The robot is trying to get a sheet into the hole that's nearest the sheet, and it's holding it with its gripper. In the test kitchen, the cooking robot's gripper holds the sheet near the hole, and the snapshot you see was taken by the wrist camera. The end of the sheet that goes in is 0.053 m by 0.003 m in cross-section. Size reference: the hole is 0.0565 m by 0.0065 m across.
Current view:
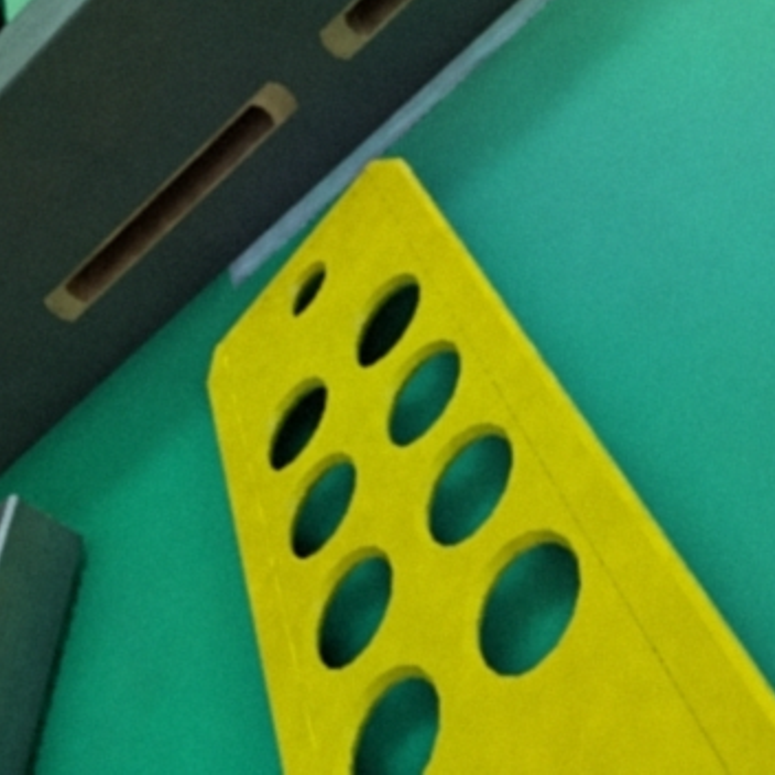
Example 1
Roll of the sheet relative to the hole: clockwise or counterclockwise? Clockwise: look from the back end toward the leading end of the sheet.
Counterclockwise

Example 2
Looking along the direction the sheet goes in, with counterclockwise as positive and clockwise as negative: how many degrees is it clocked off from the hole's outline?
6°

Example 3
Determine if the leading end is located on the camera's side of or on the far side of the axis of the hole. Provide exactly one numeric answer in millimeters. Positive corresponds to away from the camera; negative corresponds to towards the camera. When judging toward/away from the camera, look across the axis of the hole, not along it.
-2.9

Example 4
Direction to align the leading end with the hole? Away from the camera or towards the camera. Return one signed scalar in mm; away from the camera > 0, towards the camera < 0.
2.9

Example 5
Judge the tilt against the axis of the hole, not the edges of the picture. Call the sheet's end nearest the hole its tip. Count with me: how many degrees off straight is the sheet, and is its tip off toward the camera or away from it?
7 degrees, away from the camera.

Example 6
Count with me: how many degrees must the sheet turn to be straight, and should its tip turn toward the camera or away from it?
7 degrees, toward the camera.

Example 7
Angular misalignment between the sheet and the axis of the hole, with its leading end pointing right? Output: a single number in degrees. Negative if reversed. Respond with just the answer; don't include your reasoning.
-3
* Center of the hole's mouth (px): (166, 207)
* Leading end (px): (296, 259)
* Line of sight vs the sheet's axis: 26 degrees
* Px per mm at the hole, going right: 5.1
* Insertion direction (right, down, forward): [-0.13, -0.55, 0.83]
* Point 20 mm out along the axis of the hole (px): (169, 259)
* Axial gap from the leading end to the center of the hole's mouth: 30.3 mm
